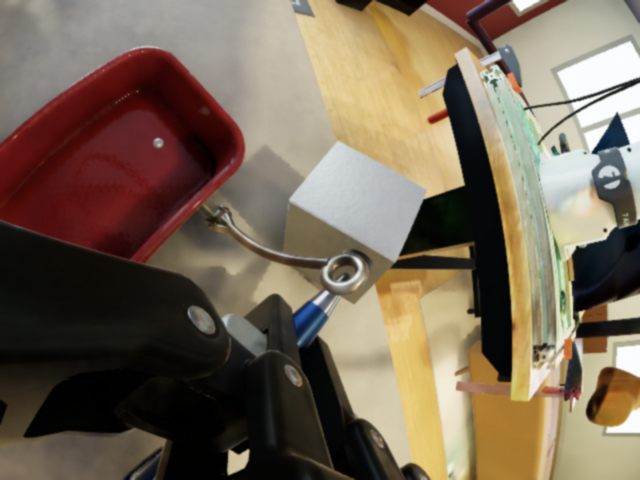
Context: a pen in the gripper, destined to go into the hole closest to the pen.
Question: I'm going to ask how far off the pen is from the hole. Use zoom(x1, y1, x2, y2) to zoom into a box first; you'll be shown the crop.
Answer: zoom(240, 200, 400, 360)
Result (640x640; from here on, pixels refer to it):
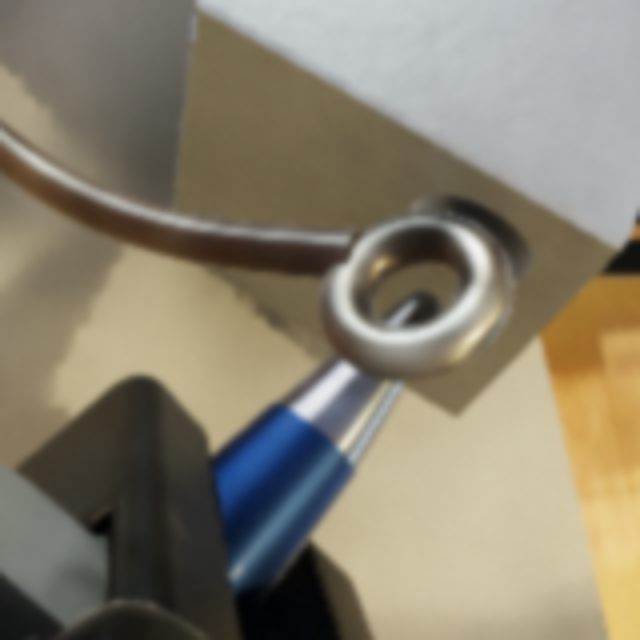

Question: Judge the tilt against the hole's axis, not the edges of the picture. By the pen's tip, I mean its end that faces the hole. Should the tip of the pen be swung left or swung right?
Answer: It should be swung left.

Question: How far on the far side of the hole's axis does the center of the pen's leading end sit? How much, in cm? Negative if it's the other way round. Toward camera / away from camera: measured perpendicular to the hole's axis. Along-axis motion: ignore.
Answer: +0.79

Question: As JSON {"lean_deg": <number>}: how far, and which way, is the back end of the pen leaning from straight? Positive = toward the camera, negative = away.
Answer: {"lean_deg": -3}

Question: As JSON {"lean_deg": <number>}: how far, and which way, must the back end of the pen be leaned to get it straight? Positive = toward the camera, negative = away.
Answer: {"lean_deg": 3}
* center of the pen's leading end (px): [431, 300]
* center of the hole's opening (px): [471, 239]
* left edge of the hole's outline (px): [412, 206]
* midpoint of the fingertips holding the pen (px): [157, 552]
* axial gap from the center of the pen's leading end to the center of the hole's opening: 0.24 cm
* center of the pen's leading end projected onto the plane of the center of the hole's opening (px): [444, 277]
